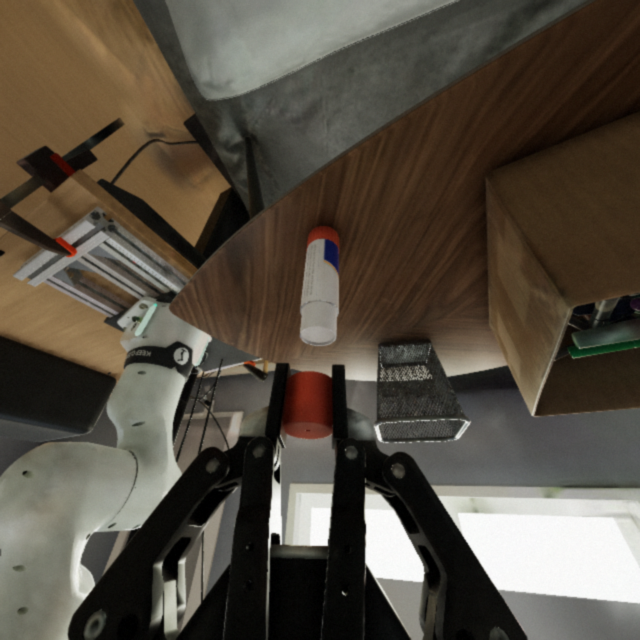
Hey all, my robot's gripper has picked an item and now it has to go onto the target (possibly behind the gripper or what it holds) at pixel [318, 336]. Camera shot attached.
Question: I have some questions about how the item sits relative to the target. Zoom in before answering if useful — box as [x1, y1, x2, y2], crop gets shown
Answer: [240, 280, 410, 450]
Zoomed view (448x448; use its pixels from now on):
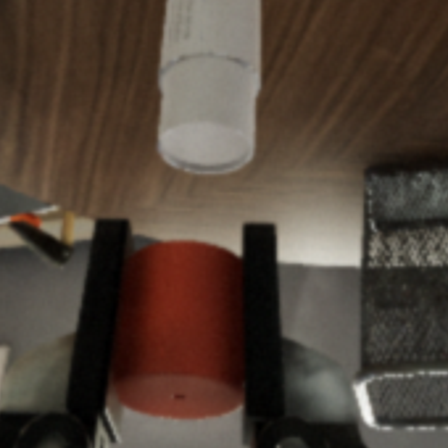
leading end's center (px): (187, 272)
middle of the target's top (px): (205, 149)
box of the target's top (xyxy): [156, 122, 254, 173]
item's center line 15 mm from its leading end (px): (182, 340)
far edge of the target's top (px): (203, 174)
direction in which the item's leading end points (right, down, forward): [0.04, -0.73, 0.68]
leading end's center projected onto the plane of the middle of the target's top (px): (195, 153)
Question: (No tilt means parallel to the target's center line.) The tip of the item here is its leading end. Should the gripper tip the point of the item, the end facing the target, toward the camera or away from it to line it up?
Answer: Toward the camera
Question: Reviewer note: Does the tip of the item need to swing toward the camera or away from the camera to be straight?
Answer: The tip needs to swing 7° toward the camera.
